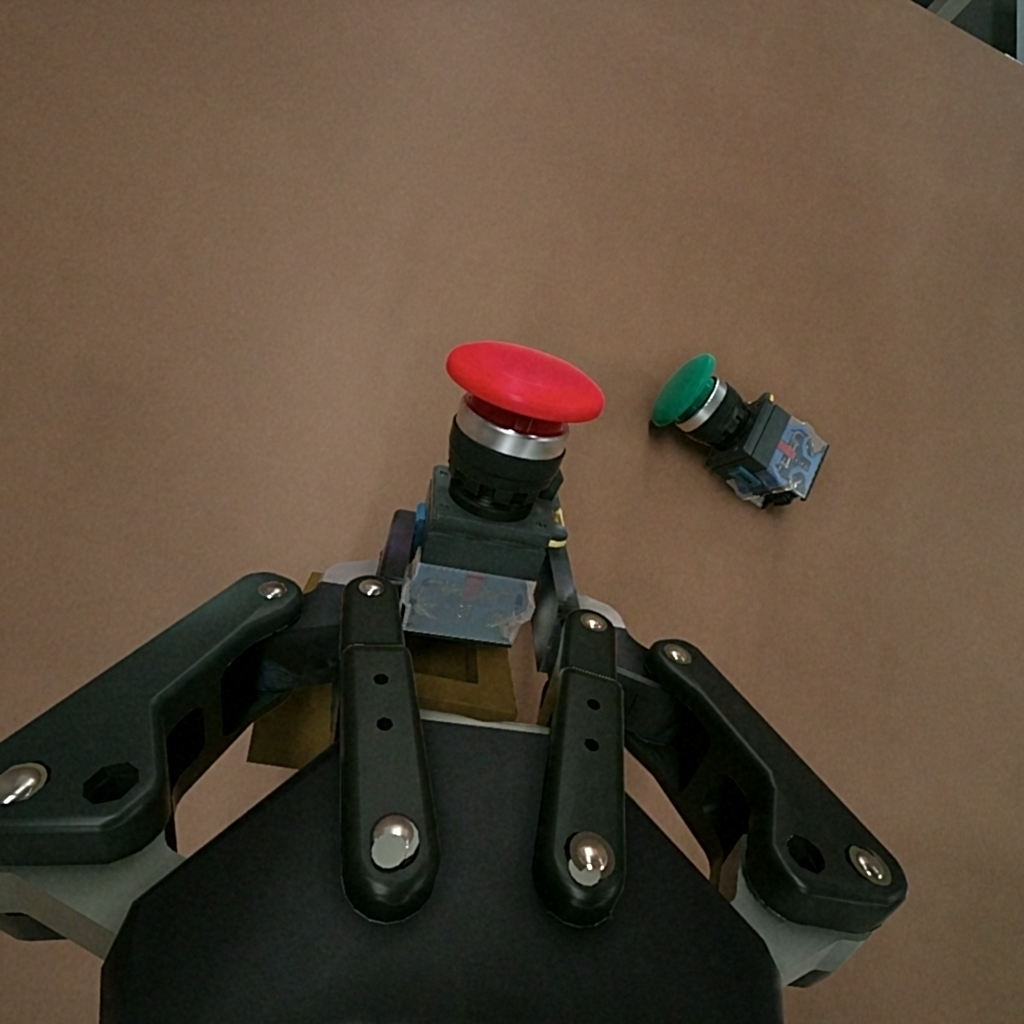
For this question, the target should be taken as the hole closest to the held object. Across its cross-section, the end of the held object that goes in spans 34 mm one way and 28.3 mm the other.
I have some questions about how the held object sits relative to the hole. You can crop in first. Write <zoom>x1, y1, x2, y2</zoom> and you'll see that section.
<zoom>220, 270, 690, 740</zoom>
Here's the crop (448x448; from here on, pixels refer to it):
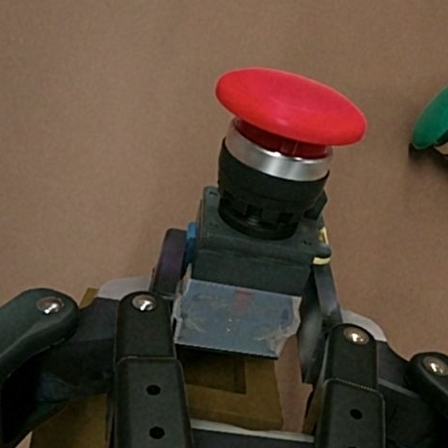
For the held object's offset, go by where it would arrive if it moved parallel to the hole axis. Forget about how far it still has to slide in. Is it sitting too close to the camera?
No
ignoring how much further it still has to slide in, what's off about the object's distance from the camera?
it's too far
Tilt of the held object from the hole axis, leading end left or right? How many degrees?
right, 0.8°
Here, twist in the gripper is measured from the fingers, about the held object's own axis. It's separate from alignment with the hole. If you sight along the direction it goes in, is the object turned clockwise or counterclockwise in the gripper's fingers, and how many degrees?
Counterclockwise, 3.8 degrees
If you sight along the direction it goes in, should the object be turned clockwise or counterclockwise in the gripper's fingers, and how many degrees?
Clockwise, 3.8 degrees
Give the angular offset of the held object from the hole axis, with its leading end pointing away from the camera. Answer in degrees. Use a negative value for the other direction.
+10.1
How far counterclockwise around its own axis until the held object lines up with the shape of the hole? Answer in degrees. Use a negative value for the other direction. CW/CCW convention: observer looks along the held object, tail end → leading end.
-3.0
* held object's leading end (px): (224, 324)
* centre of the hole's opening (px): (184, 348)
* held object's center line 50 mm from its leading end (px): (265, 190)
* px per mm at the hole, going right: 3.3
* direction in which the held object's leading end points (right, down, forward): [-0.28, 0.83, 0.49]
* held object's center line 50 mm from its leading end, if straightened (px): (270, 180)
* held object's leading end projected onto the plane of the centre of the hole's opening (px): (219, 341)
